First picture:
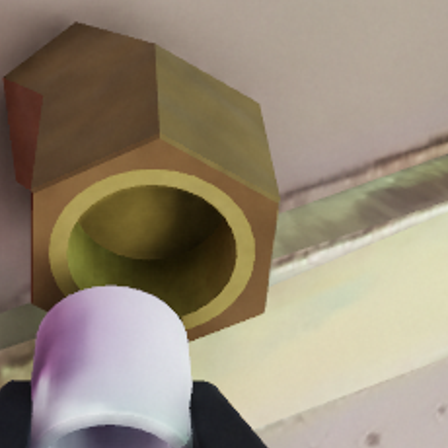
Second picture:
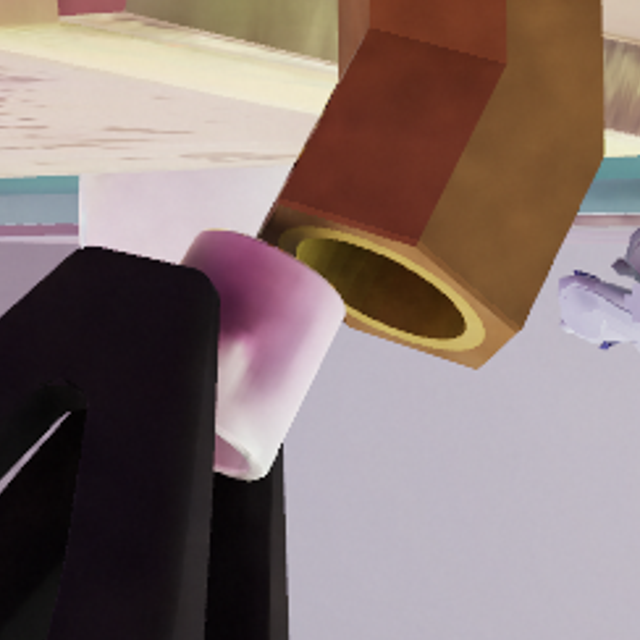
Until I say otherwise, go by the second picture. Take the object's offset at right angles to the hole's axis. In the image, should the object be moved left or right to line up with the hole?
Right
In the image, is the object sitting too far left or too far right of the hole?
Left
